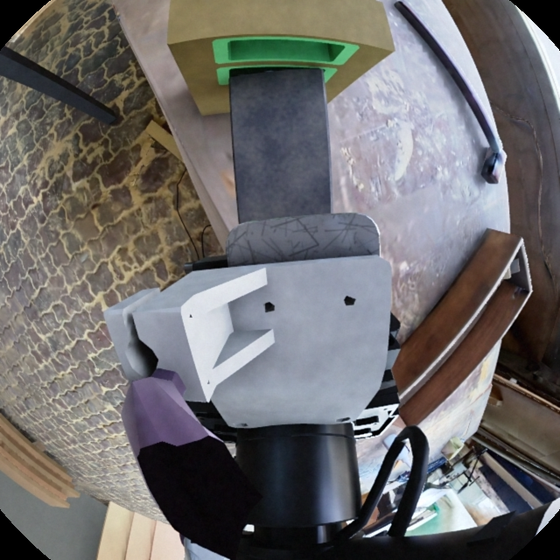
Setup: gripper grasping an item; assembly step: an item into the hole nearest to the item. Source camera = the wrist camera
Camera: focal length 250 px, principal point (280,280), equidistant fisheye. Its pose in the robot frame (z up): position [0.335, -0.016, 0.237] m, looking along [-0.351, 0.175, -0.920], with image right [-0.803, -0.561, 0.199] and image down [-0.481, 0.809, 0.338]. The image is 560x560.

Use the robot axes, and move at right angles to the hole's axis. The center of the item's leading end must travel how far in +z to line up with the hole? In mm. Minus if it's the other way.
0.2
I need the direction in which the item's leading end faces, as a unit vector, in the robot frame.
[0.62, -0.78, 0.00]
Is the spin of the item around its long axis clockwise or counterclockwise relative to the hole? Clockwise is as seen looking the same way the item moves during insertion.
counterclockwise
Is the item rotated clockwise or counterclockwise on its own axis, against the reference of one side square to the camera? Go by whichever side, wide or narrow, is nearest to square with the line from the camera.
counterclockwise
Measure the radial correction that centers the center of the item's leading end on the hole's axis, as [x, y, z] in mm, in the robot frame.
[0.0, 0.0, 0.2]
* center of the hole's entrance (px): (276,73)
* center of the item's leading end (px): (276,75)
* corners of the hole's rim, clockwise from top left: (228,68), (326,69), (316,81), (229,82)
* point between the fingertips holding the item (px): (290,296)
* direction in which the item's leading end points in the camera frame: [-0.06, -0.93, -0.36]
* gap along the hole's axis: 1.2 mm
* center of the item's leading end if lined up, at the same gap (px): (276,75)
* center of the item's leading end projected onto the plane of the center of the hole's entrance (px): (276,74)
